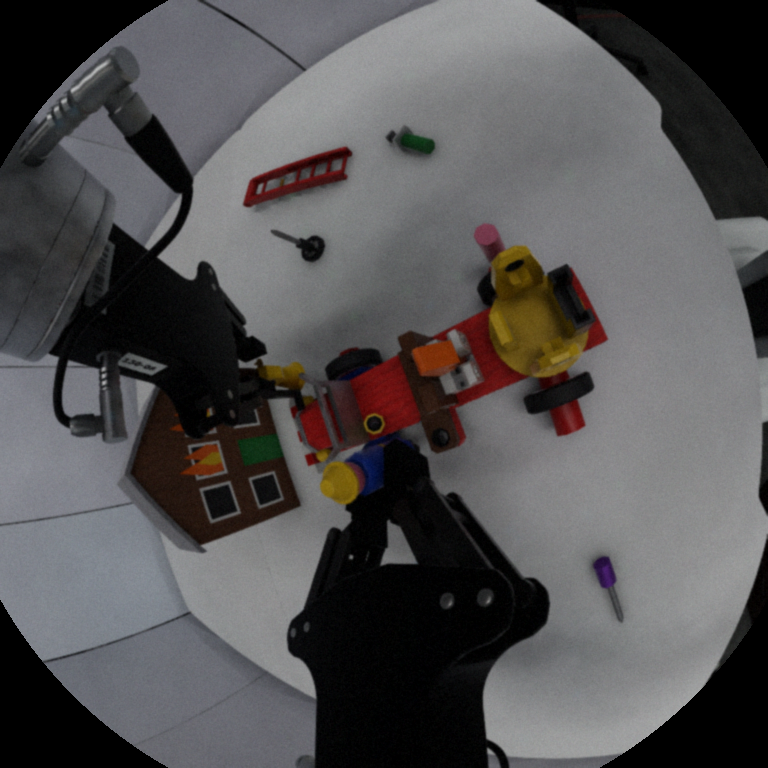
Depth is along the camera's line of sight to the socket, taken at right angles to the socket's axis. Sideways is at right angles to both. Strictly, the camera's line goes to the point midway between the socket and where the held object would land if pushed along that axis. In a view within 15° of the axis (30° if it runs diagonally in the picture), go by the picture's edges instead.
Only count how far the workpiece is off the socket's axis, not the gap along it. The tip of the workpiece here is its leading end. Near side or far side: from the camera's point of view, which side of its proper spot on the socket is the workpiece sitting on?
Near side
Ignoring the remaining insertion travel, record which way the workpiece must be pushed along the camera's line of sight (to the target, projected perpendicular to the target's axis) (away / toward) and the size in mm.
Away, 2 mm
